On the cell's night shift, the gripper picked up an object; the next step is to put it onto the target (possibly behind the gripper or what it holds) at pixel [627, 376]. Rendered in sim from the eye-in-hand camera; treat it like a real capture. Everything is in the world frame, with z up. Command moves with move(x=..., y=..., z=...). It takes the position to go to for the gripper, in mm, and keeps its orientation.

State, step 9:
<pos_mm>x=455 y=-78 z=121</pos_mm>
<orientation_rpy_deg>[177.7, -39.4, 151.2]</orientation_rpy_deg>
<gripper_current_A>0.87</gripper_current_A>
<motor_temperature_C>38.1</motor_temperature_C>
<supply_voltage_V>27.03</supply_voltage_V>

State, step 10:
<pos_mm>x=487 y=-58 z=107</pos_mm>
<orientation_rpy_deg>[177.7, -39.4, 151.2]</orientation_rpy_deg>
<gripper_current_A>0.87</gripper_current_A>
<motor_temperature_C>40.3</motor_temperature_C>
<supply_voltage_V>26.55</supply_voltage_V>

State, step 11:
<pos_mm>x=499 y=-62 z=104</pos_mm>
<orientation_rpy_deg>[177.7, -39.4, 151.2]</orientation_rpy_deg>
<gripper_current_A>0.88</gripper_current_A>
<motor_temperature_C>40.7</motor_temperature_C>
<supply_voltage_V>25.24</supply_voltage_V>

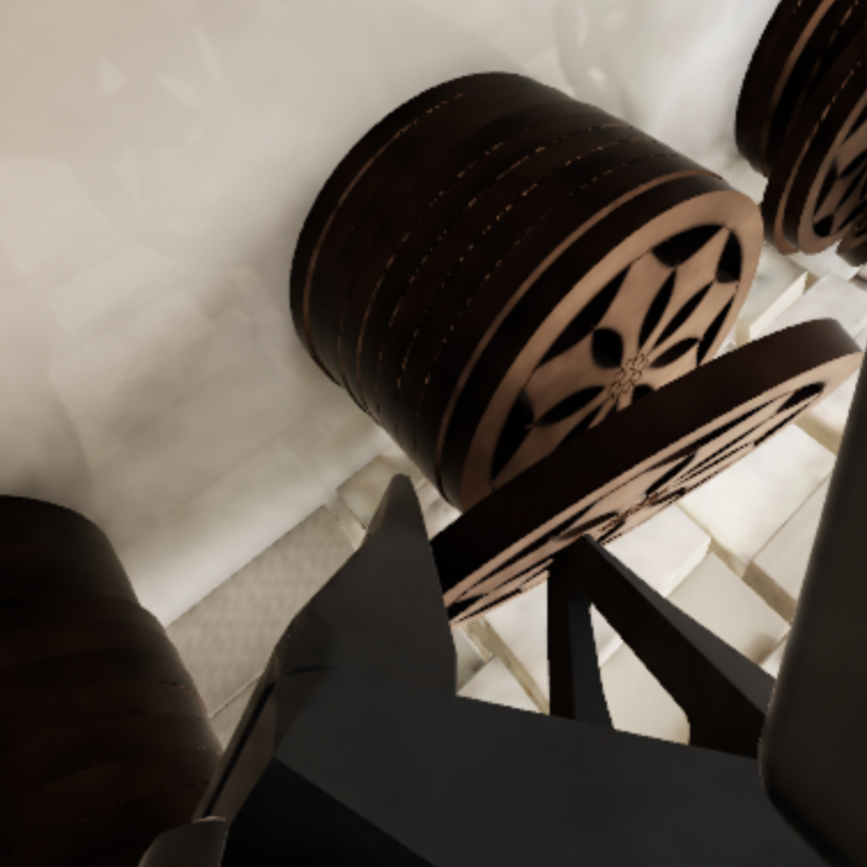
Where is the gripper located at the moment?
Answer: x=499 y=-62 z=104
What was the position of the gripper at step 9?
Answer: x=455 y=-78 z=121
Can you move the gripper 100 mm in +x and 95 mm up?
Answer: move(x=599, y=-62, z=199)
